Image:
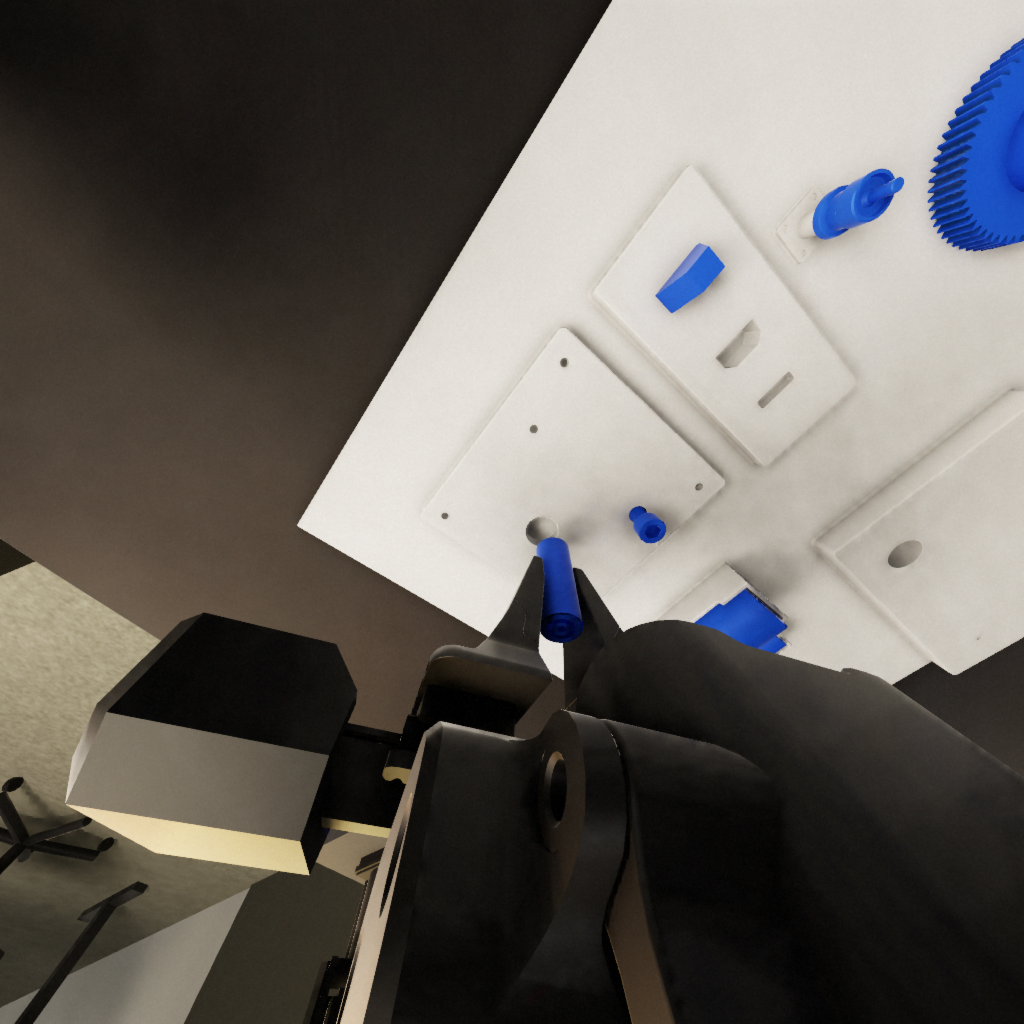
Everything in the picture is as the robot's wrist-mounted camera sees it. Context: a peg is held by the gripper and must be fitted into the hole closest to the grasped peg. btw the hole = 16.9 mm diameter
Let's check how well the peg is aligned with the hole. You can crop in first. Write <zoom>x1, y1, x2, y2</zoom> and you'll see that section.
<zoom>450, 480, 620, 650</zoom>
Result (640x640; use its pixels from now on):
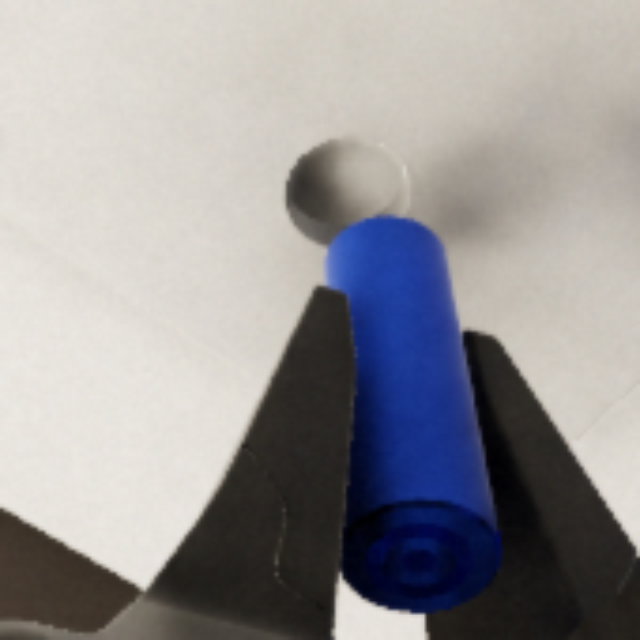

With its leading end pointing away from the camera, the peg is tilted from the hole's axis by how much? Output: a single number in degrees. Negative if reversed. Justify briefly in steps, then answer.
Leading end at (385, 264)
30 mm back along its center line: (403, 426)
If it were straight, that would be at (421, 402)
The difference has a component of 21.1 px away from the camera
At about 7.38 px/mm, that's 21.1 / 7.38 = 2.9 mm
Its back end leans asin(2.9 / 30) = 6° that way, so its leading end points towards the camera
Answer: -6

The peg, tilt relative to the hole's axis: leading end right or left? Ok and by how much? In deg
5° right

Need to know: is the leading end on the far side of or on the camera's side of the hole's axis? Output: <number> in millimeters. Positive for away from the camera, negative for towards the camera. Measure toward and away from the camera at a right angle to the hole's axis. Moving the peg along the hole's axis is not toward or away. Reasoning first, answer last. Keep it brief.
Leading end at (385, 264), hole at (347, 194)
Gap along the axis ≈ 11.2 mm
Pushed straight in, it lands at (374, 224)
Its miss has a component of 34.7 px away from the camera
Scale that way ≈ 6.34 px/mm
Offset = 34.7 / 6.34 = 5.5 mm
Answer: 5.5

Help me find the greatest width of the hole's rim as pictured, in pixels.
125

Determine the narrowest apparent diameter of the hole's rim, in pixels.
109

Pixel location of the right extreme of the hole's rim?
(409, 180)

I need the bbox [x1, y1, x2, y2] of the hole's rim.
[285, 138, 410, 248]

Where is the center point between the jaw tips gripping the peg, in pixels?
(377, 334)

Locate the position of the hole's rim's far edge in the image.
(361, 247)

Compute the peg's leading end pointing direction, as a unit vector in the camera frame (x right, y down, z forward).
[0.04, -0.50, 0.86]
